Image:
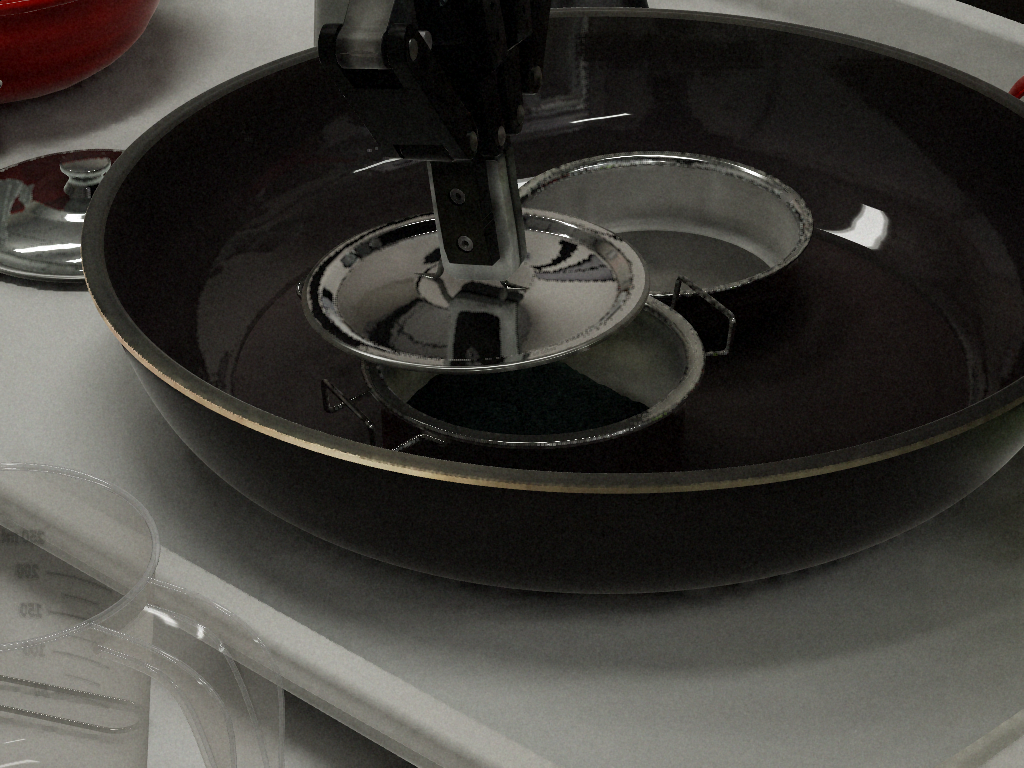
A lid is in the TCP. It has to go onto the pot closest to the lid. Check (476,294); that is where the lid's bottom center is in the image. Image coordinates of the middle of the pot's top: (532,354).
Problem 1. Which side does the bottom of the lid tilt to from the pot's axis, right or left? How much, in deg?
2.3° right
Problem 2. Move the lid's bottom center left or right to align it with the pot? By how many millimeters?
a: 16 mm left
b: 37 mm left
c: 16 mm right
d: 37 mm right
c
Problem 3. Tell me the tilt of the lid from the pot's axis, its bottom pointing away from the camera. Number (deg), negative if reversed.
-0.8
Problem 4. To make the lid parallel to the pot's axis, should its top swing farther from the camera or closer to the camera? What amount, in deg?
0.8° closer
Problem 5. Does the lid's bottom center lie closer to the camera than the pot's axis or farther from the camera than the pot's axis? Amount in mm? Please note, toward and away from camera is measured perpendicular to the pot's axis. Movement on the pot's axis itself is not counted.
0 mm
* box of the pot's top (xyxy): [361, 272, 706, 442]
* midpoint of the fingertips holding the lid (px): (484,269)
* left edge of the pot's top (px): (358,355)
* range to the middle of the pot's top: 101.5 cm
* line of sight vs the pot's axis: 60.4°
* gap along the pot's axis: 20 mm
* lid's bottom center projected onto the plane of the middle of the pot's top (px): (477,355)
